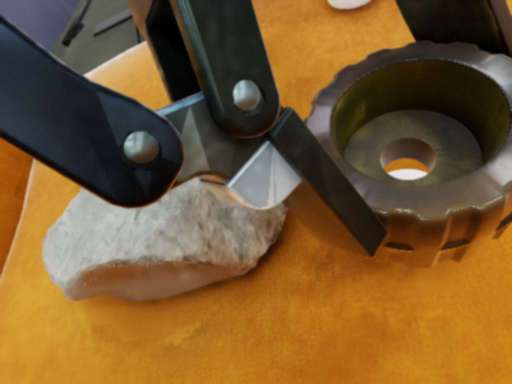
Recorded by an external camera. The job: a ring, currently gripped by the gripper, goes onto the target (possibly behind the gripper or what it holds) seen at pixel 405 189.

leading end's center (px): (404, 178)
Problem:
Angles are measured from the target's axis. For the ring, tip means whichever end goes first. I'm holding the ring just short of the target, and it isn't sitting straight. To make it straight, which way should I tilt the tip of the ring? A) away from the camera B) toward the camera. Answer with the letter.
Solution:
B
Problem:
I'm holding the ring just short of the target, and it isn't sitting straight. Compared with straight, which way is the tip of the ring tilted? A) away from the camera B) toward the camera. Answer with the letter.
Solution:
A
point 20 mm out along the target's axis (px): (404, 159)
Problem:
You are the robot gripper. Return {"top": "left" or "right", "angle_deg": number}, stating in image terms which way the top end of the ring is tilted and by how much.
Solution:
{"top": "right", "angle_deg": 4}
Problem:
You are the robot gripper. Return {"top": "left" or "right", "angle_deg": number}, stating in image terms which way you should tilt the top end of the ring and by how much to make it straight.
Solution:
{"top": "left", "angle_deg": 4}
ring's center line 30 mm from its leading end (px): (411, 120)
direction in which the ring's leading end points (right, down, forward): [0.33, 0.47, 0.82]
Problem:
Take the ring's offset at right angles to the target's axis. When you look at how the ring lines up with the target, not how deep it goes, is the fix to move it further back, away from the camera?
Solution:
Yes
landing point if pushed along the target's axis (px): (405, 204)
